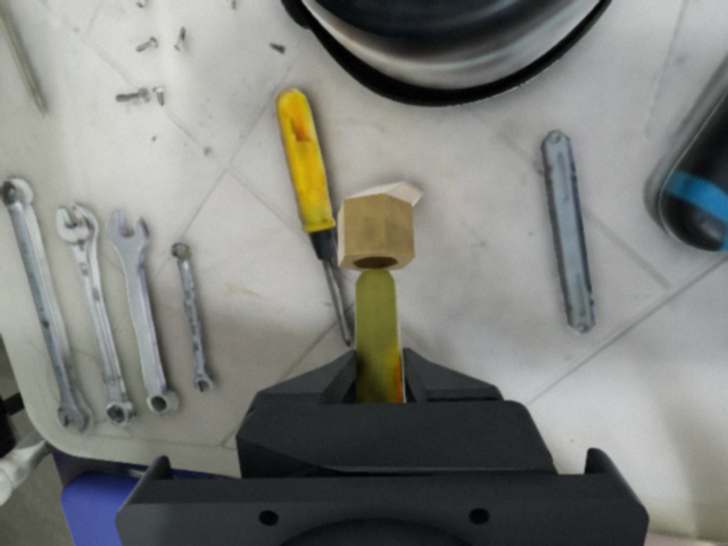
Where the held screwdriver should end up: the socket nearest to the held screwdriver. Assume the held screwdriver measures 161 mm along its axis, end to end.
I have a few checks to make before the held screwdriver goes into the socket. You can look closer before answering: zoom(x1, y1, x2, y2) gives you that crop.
zoom(280, 230, 490, 440)
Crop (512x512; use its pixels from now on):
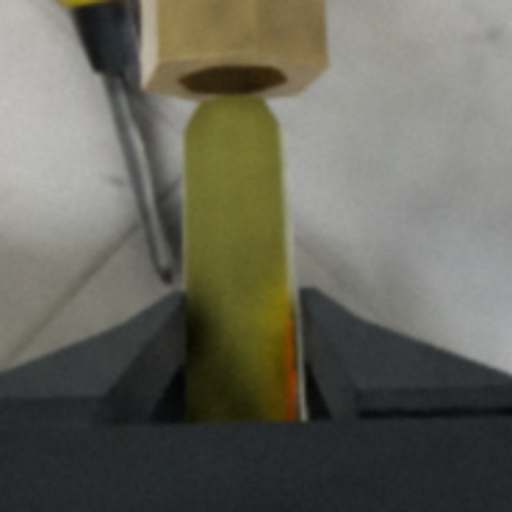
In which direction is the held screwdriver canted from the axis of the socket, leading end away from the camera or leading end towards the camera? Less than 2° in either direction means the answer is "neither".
away
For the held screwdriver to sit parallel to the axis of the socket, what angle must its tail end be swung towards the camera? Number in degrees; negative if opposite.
-5
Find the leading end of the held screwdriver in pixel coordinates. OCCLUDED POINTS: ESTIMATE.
(233, 102)
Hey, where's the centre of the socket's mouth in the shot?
(232, 80)
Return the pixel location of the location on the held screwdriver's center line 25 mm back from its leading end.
(236, 232)
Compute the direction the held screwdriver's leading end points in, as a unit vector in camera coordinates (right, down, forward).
[-0.02, -0.94, 0.33]
